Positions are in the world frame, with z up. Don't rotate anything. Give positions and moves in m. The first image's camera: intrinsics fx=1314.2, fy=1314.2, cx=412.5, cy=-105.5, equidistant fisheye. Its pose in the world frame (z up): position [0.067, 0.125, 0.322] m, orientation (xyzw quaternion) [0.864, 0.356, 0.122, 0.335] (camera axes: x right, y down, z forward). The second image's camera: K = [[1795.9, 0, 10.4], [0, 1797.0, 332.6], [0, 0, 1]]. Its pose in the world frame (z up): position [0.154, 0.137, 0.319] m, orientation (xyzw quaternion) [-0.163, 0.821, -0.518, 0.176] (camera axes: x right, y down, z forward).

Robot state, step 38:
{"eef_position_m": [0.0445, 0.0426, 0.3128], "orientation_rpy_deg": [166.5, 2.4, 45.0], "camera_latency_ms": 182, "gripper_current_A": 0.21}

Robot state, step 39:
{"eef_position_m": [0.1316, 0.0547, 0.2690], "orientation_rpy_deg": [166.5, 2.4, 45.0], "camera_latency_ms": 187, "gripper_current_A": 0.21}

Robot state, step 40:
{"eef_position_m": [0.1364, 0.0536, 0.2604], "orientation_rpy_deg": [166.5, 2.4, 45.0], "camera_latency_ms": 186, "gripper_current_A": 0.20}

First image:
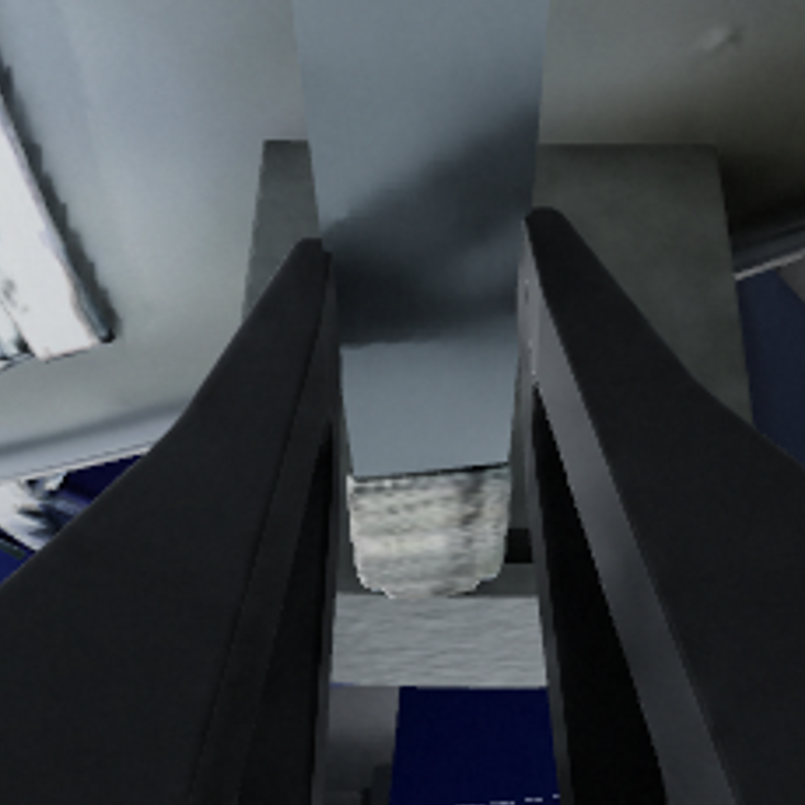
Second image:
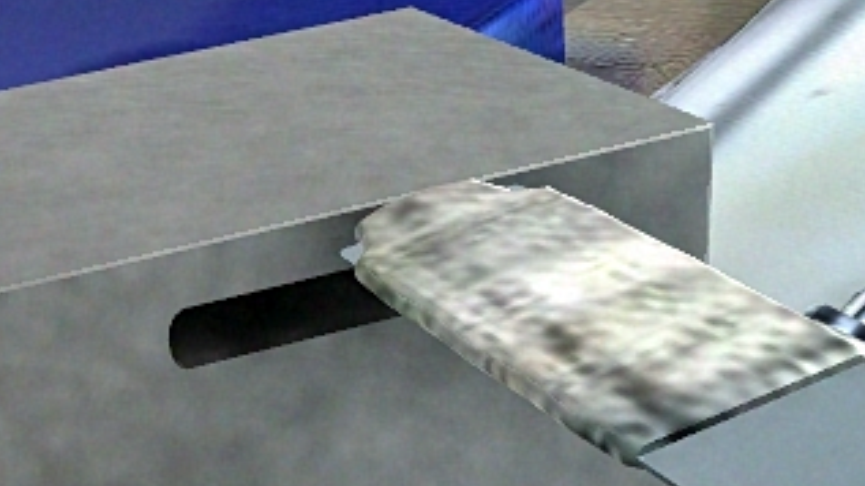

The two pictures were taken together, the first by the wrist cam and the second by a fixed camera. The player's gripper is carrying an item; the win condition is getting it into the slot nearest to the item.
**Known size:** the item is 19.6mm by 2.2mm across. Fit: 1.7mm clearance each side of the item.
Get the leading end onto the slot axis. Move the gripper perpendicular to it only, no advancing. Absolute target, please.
[0.1443, 0.0614, 0.2530]
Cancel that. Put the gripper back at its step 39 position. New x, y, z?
[0.1316, 0.0547, 0.2690]
